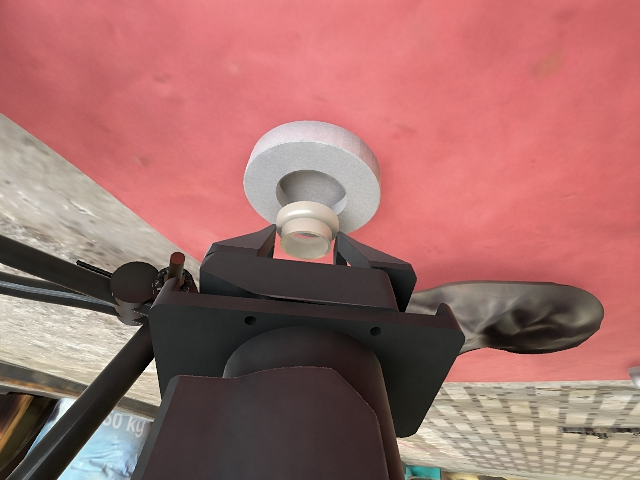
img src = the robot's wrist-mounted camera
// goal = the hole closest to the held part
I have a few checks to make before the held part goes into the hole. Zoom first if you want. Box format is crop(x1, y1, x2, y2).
crop(260, 130, 410, 280)
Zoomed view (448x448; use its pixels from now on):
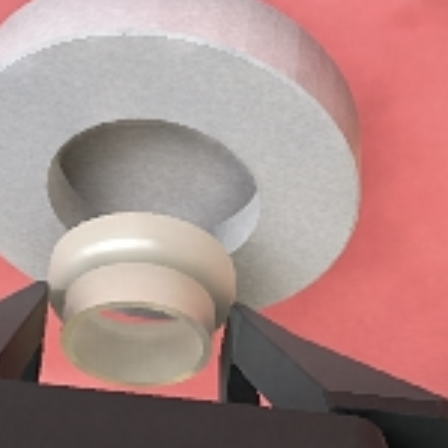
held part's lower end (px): [142, 274]
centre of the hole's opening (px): [152, 200]
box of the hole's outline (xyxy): [46, 118, 260, 269]
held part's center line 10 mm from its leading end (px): [139, 313]
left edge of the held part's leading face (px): [49, 263]
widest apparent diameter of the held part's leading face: 185 px
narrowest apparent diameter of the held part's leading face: 114 px
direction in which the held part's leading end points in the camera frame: [0.04, -0.82, 0.58]
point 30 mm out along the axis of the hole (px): [131, 319]
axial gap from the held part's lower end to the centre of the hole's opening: 8.7 mm
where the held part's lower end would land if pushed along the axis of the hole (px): [147, 242]
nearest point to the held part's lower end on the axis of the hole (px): [146, 232]
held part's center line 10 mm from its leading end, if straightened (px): [135, 312]
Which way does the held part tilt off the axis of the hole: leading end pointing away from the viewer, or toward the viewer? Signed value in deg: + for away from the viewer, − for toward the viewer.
0
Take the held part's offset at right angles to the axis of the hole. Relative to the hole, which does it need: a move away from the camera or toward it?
toward
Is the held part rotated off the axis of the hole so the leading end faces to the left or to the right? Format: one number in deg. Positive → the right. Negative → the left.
-4
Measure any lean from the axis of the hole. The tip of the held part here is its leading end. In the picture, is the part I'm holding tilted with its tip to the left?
Yes
